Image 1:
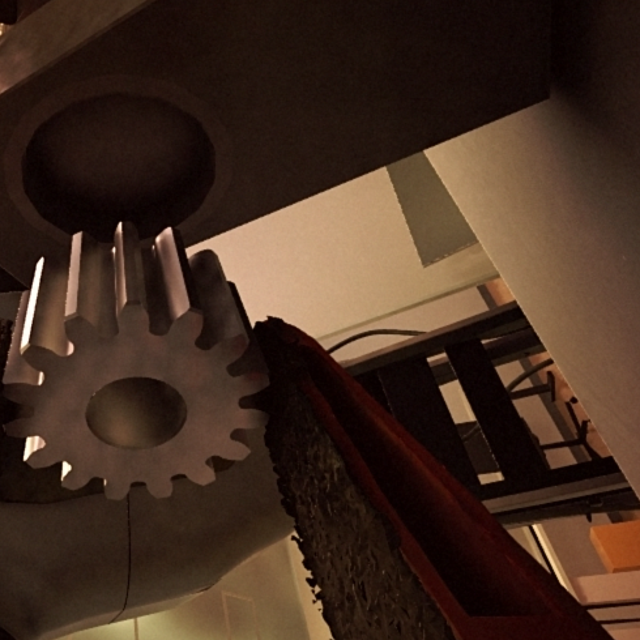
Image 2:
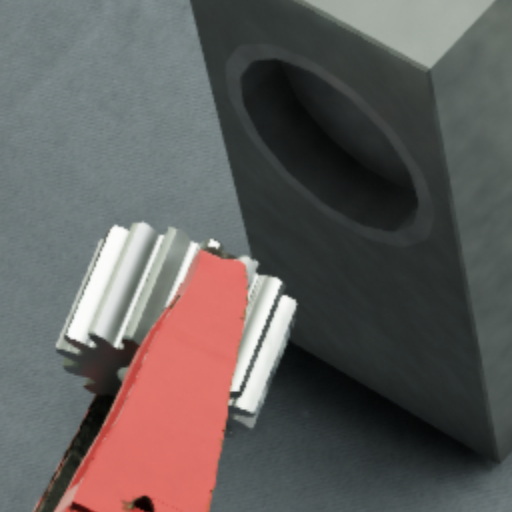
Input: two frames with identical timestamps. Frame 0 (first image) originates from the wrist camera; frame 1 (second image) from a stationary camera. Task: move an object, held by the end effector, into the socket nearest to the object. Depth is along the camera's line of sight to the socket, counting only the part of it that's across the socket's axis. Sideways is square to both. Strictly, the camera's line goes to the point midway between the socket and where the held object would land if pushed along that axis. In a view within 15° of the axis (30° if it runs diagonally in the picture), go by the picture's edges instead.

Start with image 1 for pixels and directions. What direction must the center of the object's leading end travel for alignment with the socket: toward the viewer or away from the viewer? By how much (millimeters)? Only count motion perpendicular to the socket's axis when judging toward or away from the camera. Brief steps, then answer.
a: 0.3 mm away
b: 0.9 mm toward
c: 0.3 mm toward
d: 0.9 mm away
Image 1: leading end at (129, 318), socket at (118, 178)
Image 2: leading end at (199, 276), socket at (328, 145)
Let g be the gap along the axis, d the offset away from image 1's camera, and s the offset to the right in image 1
s ≈ 0.4 mm
In image 1 it looks 27.0 mm out along the axis: 0.66 g + 0.75 d = 27.0
In image 2 it looks 36.5 mm out along the axis: 0.91 g + 0.02 d + 0.42 s = 36.5
Solving: g = 39.9 mm, d = 0.9 mm
=> b
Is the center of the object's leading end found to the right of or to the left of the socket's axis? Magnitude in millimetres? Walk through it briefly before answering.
Leading end at (129, 318), socket at (118, 178)
Gap along the axis ≈ 40.1 mm
Pushed straight in, it lands at (120, 180)
Its miss has a component of 1.6 px to the right
Scale that way ≈ 4.15 px/mm
Offset = 1.6 / 4.15 = 0.4 mm
=> 0.4 mm right
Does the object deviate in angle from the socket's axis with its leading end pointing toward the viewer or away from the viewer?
Away
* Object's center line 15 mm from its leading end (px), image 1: (133, 370)
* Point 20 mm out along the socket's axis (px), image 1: (122, 239)
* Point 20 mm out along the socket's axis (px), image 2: (266, 211)
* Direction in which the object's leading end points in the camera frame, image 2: [0.34, -0.84, 0.42]
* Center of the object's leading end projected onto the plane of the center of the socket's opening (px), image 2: (325, 144)
